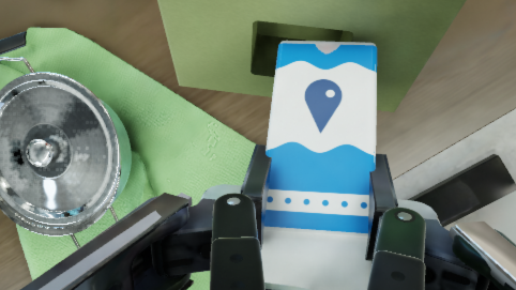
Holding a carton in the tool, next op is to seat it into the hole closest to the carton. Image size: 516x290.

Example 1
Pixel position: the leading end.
(326, 64)
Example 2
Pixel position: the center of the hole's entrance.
(297, 55)
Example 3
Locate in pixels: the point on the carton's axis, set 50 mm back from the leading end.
(319, 173)
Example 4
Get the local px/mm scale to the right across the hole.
2.3
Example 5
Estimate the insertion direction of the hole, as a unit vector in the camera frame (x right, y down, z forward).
[0.12, -0.91, 0.40]
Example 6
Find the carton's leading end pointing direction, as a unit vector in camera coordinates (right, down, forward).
[0.11, -0.91, 0.39]
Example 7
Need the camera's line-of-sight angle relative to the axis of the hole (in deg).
55.5°
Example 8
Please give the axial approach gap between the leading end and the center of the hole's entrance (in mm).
2 mm
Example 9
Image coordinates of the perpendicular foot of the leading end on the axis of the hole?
(297, 58)
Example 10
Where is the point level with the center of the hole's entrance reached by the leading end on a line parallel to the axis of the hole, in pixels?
(326, 61)
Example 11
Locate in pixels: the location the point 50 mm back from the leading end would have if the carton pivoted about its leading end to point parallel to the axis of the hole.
(317, 173)
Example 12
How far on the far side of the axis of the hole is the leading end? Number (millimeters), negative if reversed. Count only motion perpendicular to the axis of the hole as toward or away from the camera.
+3
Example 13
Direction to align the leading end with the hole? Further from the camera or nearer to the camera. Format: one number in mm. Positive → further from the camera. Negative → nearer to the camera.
-3
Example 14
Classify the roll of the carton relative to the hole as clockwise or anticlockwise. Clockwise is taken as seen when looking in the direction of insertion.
Anticlockwise
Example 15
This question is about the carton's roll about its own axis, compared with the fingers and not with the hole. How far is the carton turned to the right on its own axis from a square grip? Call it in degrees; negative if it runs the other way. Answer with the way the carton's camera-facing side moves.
-4.4
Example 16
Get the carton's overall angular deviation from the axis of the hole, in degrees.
0.8°
